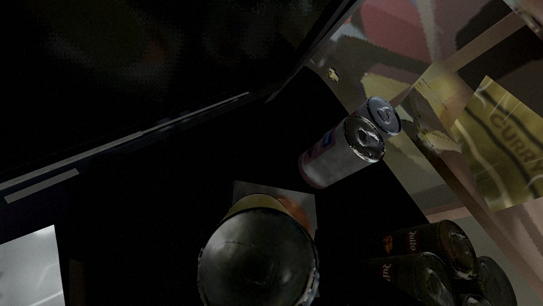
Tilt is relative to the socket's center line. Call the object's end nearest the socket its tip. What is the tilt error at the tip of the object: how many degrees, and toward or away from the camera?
30° away from the camera

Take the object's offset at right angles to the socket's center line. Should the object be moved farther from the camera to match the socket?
Yes

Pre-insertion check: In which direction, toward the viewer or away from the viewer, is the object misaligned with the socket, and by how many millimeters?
Toward the viewer, 33.4 mm

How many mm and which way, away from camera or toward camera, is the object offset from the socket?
33.4 mm toward the camera.

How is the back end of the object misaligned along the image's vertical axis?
Tilted down
